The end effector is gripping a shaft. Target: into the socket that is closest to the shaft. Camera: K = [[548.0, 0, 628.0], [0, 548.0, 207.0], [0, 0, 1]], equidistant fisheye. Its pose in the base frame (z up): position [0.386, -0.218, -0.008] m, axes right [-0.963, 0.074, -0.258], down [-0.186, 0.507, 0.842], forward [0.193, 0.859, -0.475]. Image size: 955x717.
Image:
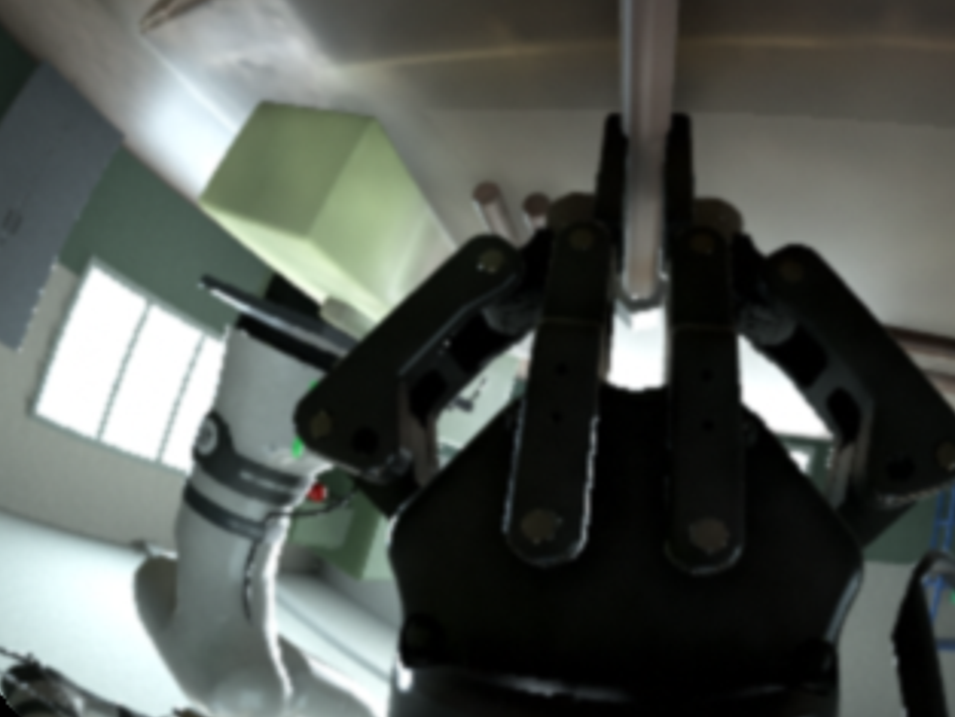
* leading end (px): (640, 285)

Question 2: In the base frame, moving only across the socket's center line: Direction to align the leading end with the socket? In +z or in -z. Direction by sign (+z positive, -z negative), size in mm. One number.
-3.5

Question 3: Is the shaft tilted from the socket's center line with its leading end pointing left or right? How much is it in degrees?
left, 1 degree

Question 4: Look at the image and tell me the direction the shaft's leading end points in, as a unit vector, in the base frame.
[0.03, 0.98, 0.17]

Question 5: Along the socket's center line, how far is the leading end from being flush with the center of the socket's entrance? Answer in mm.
Unclear at this size: about 6 to 28 mm. A closer look would settle it.
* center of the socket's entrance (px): (639, 287)
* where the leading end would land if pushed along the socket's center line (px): (640, 297)
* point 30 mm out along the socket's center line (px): (639, 255)

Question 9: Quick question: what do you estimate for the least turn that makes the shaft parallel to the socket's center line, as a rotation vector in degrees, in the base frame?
[-10, 1, -2]

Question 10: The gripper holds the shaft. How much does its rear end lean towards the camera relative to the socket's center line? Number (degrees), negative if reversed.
-10

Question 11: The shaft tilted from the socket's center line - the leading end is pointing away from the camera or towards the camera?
towards
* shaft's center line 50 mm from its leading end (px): (643, 194)
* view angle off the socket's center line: 21 degrees
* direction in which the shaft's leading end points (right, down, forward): [0.00, 0.64, 0.77]
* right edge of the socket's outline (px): (656, 287)
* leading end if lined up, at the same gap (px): (639, 276)
